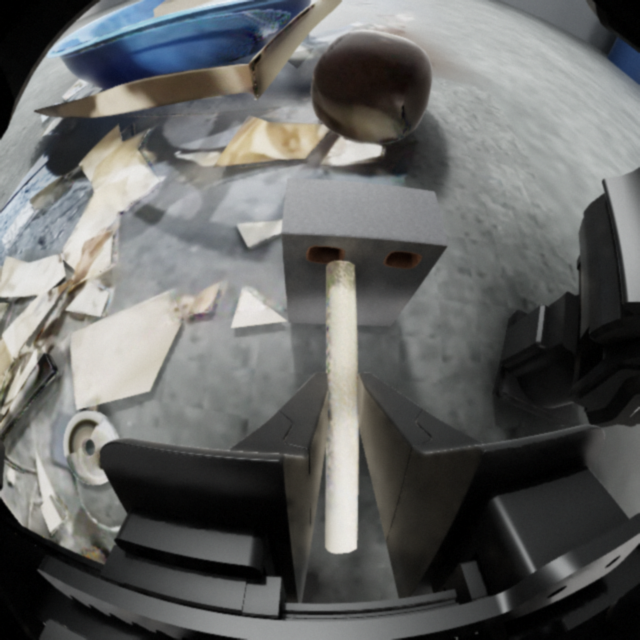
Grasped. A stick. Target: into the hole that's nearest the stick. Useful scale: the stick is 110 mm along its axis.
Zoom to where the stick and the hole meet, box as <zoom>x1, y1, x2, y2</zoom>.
<zoom>240, 240, 410, 410</zoom>
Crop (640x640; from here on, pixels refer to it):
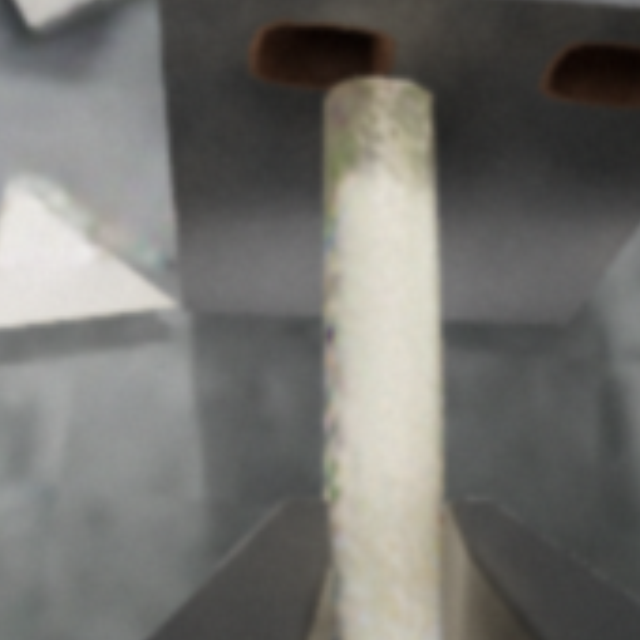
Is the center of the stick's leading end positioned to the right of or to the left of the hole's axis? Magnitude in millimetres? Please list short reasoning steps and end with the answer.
Leading end at (376, 92), hole at (321, 57)
Gap along the axis ≈ 3.2 mm
Pushed straight in, it lands at (376, 66)
Its miss has a component of 54.4 px to the right
Scale that way ≈ 9.37 px/mm
Offset = 54.4 / 9.37 = 5.8 mm
=> Right, 5.8 mm
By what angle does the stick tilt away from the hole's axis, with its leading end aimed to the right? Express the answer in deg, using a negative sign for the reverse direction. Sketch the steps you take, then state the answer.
Leading end at (376, 92)
50 mm back along its center line: (383, 573)
If it were straight, that would be at (381, 567)
The difference has a component of 3.4 px to the right
At about 10.76 px/mm, that's 3.4 / 10.76 = 0.3 mm
Its tail end leans asin(0.3 / 50) = 0° that way
=> 0
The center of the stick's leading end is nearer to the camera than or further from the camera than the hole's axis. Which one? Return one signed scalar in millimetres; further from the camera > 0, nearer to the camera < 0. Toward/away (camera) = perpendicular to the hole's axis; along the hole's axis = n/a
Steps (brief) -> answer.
Leading end at (376, 92), hole at (321, 57)
Gap along the axis ≈ 3.2 mm
Pushed straight in, it lands at (376, 66)
Its miss has a component of 9.5 px further from the camera
Scale that way ≈ 5.14 px/mm
Offset = 9.5 / 5.14 = 1.8 mm
=> +1.8
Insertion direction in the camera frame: [0.01, -0.93, 0.37]
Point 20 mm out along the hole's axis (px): (320, 226)
